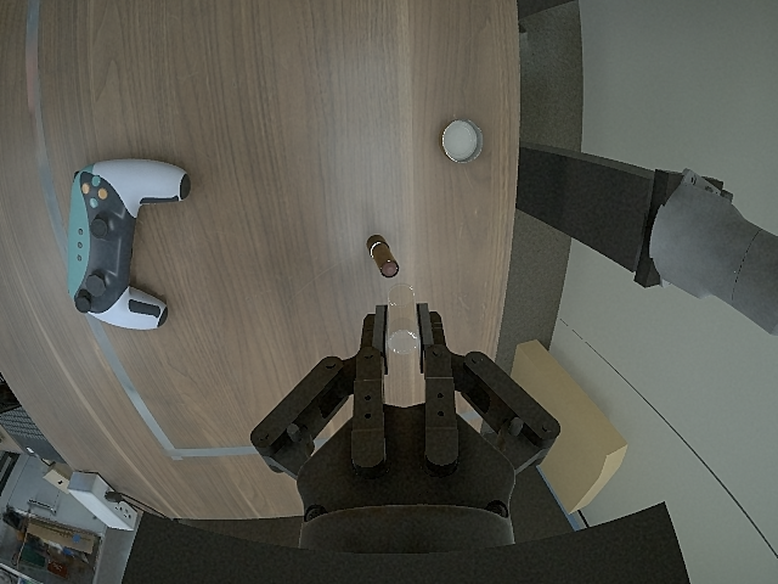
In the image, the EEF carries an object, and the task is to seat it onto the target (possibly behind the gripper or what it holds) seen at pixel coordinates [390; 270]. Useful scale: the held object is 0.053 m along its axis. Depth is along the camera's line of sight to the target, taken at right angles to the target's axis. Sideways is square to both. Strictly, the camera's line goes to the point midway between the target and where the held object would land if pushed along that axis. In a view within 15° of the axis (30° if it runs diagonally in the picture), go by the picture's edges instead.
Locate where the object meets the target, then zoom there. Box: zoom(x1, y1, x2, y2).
zoom(350, 200, 480, 330)
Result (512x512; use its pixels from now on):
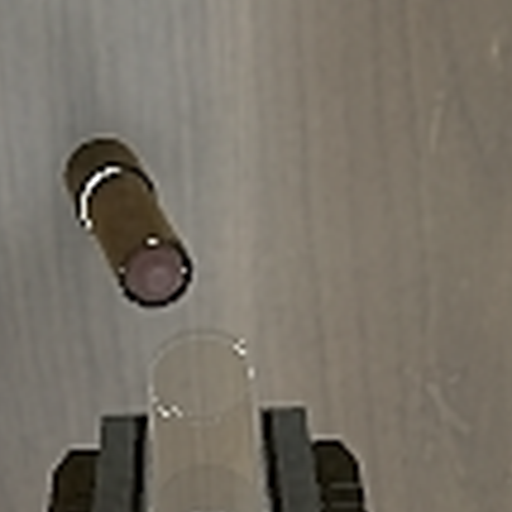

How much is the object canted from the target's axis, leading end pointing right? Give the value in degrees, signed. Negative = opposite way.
+13

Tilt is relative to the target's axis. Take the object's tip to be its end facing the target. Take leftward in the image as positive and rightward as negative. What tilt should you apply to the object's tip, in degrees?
13°

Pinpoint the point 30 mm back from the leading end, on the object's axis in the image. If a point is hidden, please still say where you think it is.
(205, 471)

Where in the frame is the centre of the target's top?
(159, 280)

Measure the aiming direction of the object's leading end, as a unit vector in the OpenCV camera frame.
[0.01, -0.50, 0.86]

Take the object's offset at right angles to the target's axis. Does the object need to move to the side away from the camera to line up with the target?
No

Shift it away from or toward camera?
Toward

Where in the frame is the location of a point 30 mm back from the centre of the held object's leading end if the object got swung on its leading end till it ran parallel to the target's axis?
(249, 462)

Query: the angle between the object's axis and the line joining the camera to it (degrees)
31 degrees

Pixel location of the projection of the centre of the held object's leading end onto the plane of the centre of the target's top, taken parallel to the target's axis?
(160, 294)

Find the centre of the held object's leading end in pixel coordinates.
(201, 372)

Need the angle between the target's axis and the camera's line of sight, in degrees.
27 degrees

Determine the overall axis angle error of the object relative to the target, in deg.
13 degrees
